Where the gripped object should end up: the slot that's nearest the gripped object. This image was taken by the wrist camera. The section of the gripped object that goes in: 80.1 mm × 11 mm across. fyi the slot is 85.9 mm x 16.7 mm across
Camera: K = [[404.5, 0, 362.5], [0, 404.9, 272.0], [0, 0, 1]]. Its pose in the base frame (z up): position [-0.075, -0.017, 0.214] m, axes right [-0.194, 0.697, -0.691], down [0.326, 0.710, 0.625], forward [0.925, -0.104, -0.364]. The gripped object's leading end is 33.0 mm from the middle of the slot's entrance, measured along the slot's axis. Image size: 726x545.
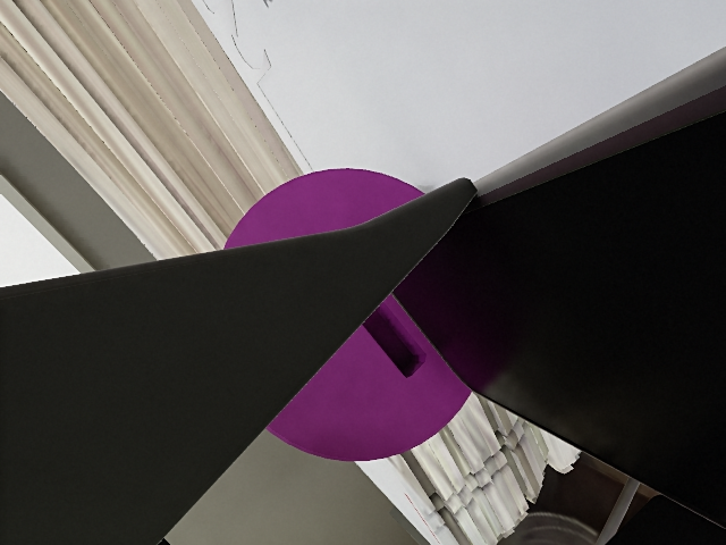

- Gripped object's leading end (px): (420, 313)
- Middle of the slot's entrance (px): (366, 304)
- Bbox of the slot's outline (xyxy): [299, 229, 428, 380]
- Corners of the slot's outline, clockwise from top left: (299, 248), (324, 229), (428, 357), (407, 380)
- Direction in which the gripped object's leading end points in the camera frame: [-0.20, 0.03, 0.98]
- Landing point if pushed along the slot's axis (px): (392, 320)
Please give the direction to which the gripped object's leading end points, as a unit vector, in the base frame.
[0.96, -0.22, -0.20]
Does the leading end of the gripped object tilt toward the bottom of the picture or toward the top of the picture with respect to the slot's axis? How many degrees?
7° up
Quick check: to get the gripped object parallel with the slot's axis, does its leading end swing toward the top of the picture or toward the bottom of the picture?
Down
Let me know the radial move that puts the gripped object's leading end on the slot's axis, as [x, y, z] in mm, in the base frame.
[-2.7, -15.3, 5.2]
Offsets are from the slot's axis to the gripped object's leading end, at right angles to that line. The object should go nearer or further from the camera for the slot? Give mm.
Nearer, 11.4 mm.
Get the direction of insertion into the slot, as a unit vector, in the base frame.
[0.98, -0.17, 0.00]
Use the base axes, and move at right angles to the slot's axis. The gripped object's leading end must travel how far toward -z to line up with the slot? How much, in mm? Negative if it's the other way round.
-5.2
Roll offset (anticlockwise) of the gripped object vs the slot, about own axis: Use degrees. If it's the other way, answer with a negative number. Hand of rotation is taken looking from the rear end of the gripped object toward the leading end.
+1
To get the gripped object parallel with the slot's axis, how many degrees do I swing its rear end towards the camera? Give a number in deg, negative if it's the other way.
-9
